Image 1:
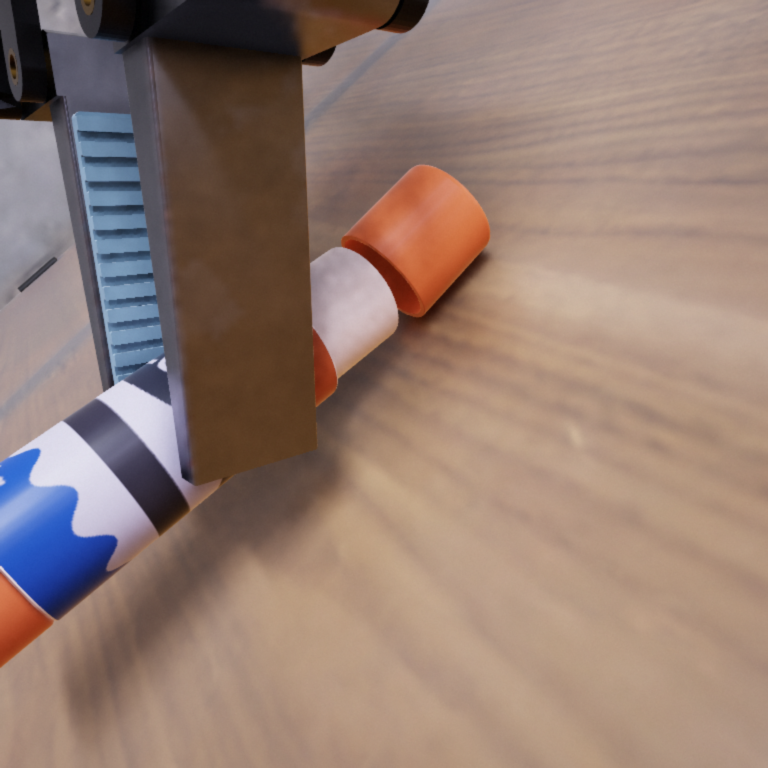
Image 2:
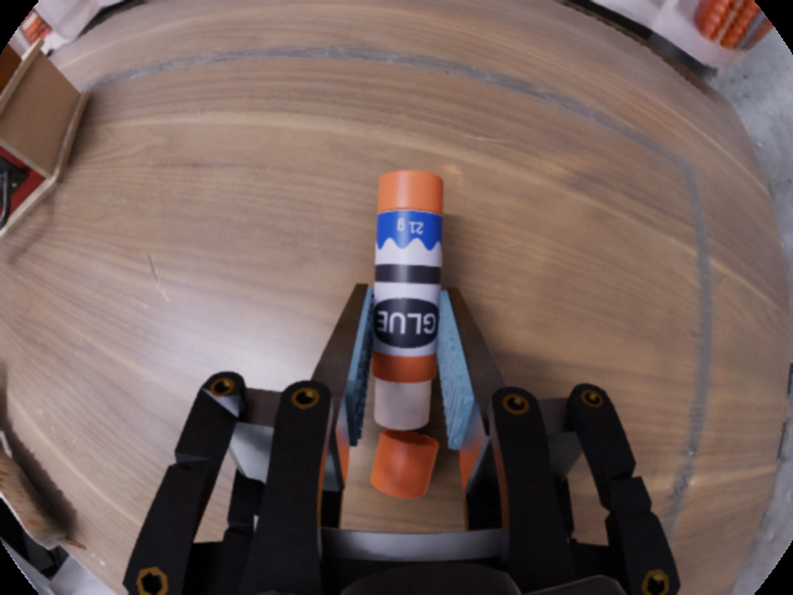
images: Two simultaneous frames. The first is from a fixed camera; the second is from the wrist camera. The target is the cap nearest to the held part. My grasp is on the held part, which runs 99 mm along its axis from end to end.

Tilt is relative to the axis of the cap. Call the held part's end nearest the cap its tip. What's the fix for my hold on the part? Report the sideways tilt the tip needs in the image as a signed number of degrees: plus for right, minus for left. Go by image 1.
-8°
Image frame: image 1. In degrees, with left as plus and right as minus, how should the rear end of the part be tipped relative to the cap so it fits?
-8°
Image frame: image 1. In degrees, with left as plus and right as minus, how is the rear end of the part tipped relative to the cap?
+8°
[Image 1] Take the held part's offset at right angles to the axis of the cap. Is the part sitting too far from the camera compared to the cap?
No
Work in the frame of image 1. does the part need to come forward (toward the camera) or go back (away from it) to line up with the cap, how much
back, 7.4 mm
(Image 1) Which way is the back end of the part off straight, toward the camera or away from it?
Toward the camera, by 16°.
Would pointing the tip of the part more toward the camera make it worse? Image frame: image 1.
No
